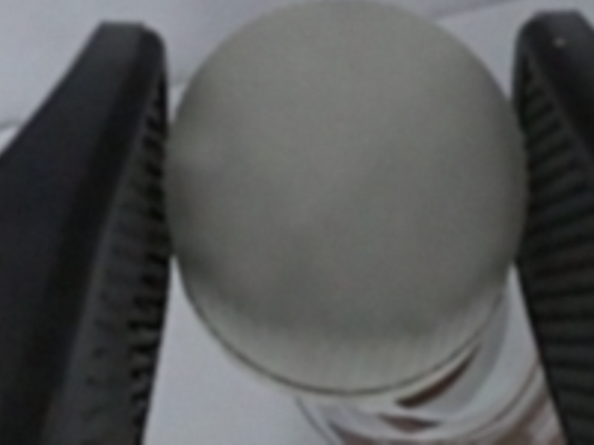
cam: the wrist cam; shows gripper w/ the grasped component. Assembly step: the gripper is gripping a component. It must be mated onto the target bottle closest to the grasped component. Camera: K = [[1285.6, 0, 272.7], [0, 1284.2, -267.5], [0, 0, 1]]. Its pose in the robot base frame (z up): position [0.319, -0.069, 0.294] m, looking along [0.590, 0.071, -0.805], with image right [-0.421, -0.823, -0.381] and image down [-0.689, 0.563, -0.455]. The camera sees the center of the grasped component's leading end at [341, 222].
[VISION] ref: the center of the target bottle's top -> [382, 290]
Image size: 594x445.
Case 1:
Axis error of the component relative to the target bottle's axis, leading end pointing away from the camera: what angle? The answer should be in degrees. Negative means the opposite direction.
15

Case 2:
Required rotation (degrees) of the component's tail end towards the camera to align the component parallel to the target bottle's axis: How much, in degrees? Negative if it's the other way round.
-15

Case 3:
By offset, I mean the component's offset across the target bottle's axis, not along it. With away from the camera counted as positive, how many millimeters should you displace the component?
-2.5 mm

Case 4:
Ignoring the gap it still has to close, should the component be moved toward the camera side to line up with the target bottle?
Yes

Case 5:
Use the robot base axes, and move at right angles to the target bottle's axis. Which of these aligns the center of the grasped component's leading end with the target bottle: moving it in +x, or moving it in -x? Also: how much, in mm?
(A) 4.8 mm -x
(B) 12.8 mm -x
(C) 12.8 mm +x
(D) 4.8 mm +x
A

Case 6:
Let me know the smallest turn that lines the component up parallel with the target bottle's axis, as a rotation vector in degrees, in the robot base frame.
[-25, -2, 0]

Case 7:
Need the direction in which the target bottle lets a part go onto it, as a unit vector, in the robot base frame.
[0.00, 0.00, -1.00]

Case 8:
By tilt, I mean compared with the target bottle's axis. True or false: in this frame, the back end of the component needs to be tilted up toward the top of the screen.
False
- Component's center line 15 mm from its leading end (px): [345, 154]
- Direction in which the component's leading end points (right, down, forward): [0.02, 0.67, 0.74]
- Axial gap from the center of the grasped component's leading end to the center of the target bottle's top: 9.5 mm
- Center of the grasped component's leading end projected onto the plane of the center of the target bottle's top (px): [373, 236]
